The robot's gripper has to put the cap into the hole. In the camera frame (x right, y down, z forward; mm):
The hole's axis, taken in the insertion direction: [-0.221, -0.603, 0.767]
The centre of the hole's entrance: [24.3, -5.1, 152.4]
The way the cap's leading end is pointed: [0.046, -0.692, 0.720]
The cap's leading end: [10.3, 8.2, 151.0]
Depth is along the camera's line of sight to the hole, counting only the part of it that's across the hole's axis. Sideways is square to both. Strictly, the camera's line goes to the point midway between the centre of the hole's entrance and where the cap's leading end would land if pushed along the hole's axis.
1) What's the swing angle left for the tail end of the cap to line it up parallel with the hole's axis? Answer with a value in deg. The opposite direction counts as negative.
-16

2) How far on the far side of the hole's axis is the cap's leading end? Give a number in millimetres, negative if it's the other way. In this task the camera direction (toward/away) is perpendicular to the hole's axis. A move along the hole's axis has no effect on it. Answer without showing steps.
2.3

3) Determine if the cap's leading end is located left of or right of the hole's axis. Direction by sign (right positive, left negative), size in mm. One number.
-18.2
